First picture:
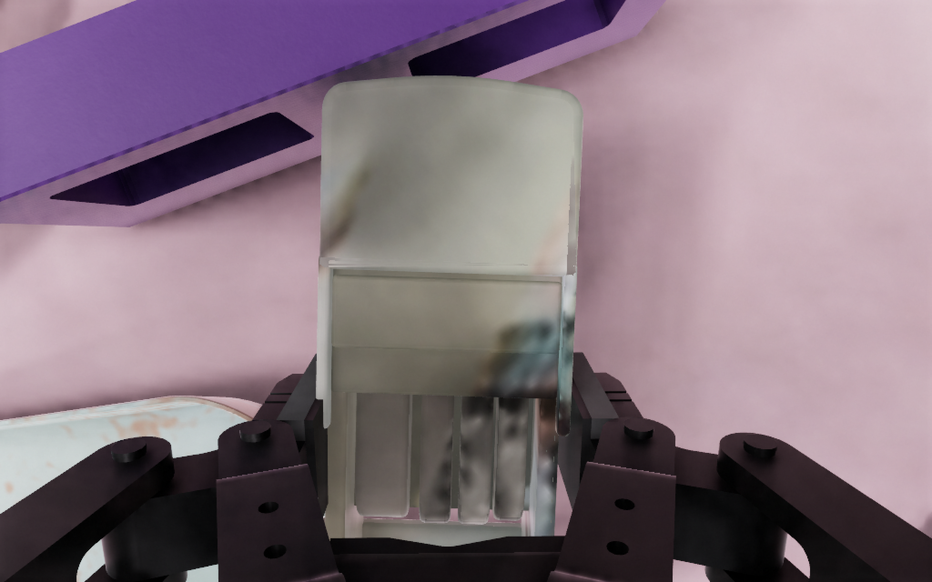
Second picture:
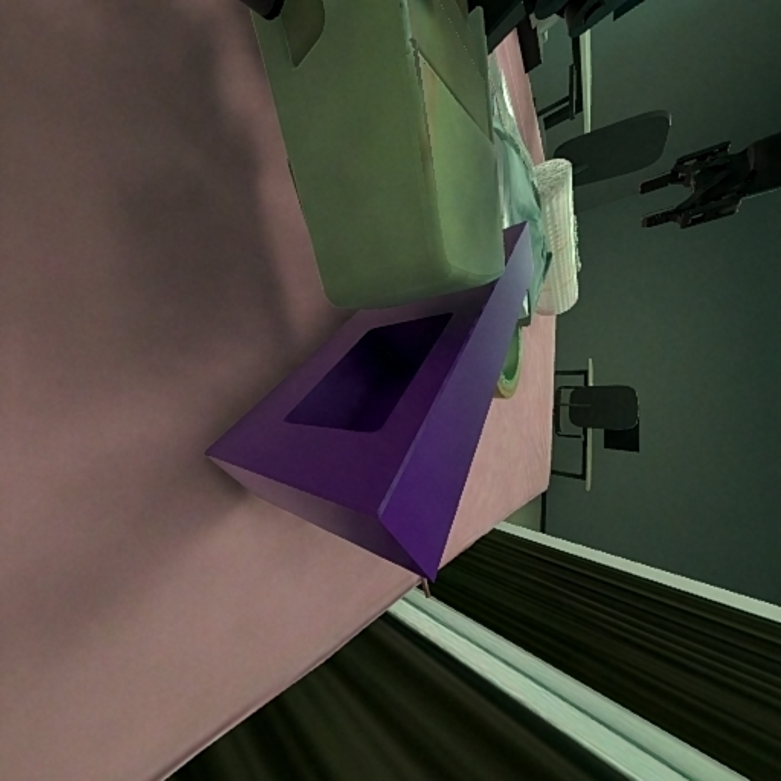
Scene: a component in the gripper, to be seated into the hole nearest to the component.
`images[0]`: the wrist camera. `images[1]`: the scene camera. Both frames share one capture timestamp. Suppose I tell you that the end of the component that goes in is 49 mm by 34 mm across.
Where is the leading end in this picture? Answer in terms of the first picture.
(455, 93)

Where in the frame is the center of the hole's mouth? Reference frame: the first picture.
(519, 41)

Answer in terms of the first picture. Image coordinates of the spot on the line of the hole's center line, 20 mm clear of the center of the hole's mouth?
(548, 125)

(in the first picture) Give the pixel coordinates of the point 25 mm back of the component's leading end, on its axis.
(451, 213)

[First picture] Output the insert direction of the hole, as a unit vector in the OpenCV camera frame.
[-0.35, -0.93, -0.07]

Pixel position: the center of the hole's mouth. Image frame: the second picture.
(372, 363)

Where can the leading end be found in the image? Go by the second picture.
(426, 298)

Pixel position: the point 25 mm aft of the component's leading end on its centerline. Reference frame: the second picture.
(411, 202)

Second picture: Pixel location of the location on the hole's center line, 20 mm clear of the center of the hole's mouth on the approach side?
(339, 302)

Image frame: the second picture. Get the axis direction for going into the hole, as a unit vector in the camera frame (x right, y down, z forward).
[0.41, 0.75, 0.52]

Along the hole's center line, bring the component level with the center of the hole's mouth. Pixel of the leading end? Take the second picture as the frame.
(436, 324)

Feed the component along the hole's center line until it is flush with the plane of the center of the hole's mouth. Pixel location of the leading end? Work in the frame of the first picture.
(440, 53)

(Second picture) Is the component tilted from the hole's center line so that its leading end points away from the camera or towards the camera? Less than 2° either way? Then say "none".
Towards

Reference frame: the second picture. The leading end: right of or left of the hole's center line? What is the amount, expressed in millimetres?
22 mm right

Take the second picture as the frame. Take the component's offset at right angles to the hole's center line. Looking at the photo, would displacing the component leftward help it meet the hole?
Yes

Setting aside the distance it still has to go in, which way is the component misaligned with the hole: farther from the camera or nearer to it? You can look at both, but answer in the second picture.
Farther
